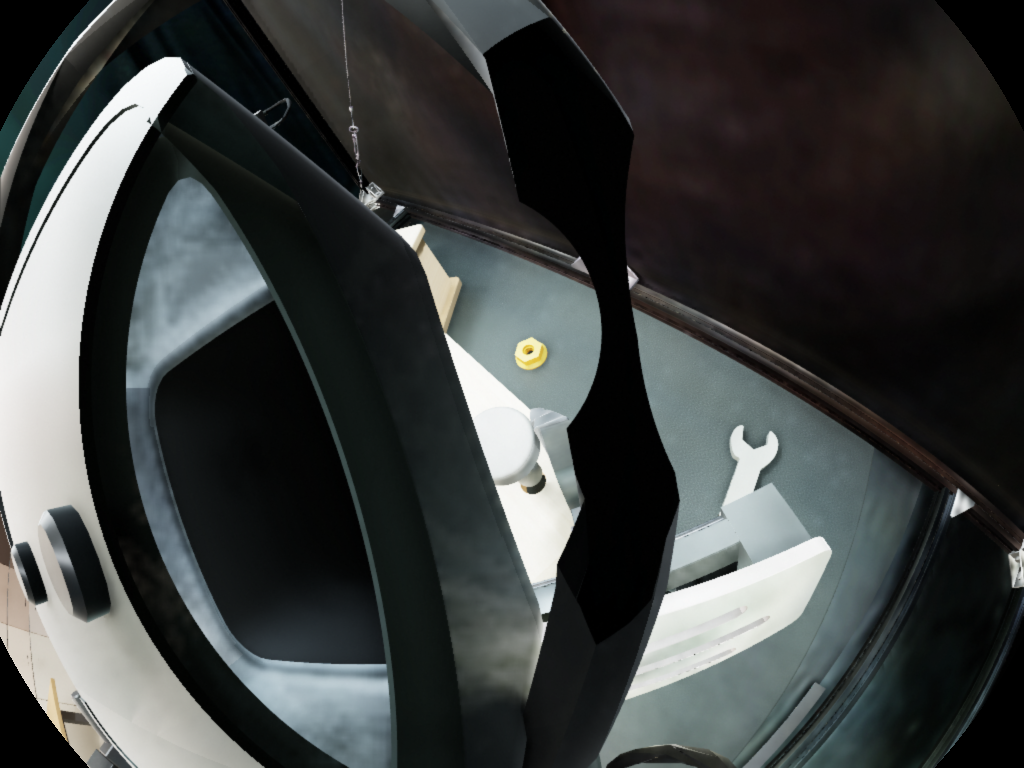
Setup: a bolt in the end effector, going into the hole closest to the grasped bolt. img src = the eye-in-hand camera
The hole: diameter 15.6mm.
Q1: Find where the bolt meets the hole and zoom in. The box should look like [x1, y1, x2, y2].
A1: [480, 430, 580, 530]
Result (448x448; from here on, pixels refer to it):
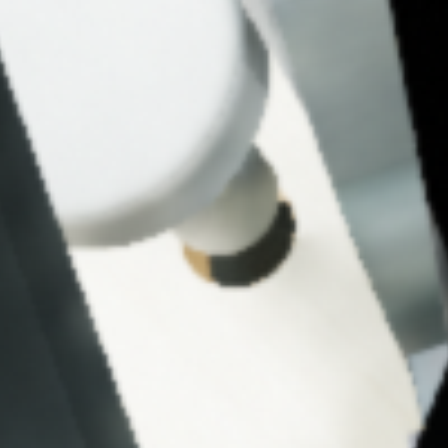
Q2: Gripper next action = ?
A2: Shift the bolt 3 mm left. Then slide it straight in.
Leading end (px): [223, 198]
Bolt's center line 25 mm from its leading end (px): [163, 141]
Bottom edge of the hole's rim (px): [238, 288]
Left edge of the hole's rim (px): [180, 236]
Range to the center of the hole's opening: 23.1 cm
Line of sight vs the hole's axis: 22°
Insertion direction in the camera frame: [0.33, 0.47, 0.82]
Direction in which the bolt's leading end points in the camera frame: [0.30, 0.45, 0.84]
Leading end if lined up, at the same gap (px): [201, 198]
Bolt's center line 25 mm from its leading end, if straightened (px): [156, 136]
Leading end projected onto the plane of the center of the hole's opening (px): [257, 230]
